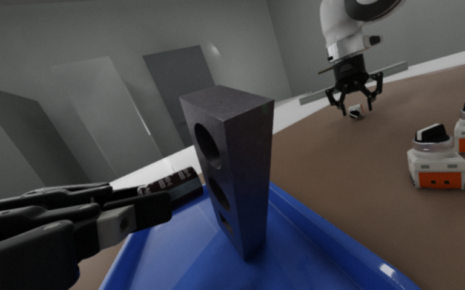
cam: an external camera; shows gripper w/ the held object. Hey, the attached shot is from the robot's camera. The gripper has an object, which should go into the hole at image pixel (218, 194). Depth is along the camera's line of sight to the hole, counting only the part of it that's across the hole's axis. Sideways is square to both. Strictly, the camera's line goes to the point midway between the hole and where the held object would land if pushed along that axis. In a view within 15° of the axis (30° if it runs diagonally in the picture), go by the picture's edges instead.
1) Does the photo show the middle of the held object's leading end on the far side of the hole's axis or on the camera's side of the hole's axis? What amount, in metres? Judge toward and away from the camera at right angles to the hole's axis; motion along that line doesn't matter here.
Unclear from this view: somewhere between 0.0000 m and 0.0160 m to the far side. I'd look again from closer, or from another side.

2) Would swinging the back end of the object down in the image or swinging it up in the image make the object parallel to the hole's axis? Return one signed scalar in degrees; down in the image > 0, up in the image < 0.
4.2

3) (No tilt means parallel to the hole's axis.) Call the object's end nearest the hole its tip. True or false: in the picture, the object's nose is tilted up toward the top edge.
False

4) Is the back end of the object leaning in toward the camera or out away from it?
toward

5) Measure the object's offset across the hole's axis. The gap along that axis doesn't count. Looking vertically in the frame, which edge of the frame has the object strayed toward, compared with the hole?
The top edge

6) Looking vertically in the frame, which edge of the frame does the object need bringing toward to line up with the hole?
The bottom edge
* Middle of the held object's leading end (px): (196, 180)
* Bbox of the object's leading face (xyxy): [189, 165, 204, 195]
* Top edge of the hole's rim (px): (208, 177)
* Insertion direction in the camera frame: [0.79, -0.42, 0.45]
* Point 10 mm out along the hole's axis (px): (209, 200)
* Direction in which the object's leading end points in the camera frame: [0.81, -0.34, 0.48]
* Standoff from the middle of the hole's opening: 0.0097 m
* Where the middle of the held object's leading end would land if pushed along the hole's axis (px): (205, 174)
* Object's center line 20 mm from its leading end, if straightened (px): (175, 192)
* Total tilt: 5.2°
